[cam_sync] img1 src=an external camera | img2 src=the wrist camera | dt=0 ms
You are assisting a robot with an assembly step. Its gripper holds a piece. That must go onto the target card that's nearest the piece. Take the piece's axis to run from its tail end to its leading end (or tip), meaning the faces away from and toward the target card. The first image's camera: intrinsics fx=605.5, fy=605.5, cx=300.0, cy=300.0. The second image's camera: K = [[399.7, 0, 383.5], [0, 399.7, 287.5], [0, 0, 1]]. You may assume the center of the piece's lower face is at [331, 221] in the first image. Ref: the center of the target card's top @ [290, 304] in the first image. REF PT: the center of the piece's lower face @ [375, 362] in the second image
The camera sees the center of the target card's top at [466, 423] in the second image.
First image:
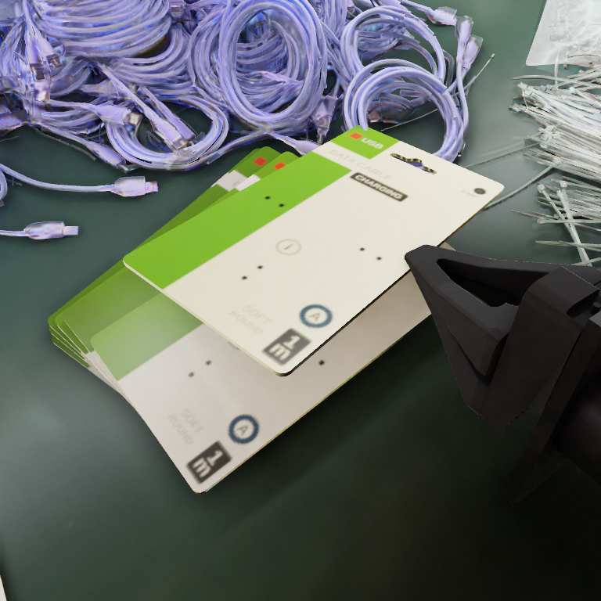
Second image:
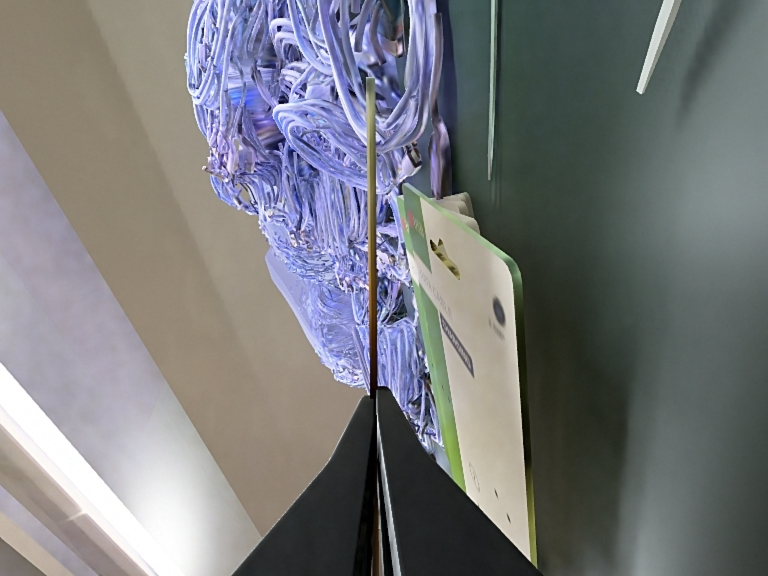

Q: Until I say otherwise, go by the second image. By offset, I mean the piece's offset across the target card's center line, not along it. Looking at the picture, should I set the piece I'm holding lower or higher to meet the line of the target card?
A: lower

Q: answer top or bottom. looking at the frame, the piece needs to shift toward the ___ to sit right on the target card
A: bottom

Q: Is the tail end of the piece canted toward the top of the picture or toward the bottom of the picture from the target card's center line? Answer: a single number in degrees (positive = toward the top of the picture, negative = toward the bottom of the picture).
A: 14

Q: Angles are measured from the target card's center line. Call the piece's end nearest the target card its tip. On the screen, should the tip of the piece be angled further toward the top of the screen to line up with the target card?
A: Yes

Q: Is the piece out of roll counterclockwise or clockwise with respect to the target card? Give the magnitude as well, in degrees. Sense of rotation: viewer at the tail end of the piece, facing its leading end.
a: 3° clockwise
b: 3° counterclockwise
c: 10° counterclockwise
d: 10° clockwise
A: c

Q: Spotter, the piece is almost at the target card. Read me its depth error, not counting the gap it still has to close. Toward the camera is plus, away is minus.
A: +16 mm

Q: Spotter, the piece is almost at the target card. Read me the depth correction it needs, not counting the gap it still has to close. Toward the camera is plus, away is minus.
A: -16 mm
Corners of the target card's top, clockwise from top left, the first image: [83, 339], [356, 167], [486, 271], [197, 497]
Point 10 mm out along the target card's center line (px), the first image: [290, 293]
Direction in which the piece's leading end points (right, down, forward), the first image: [-0.04, 0.73, 0.68]
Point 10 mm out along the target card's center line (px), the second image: [443, 430]
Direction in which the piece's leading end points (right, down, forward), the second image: [1.00, -0.01, 0.03]
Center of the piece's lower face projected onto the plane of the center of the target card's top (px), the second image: [449, 342]
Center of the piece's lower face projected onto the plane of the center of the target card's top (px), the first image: [330, 258]
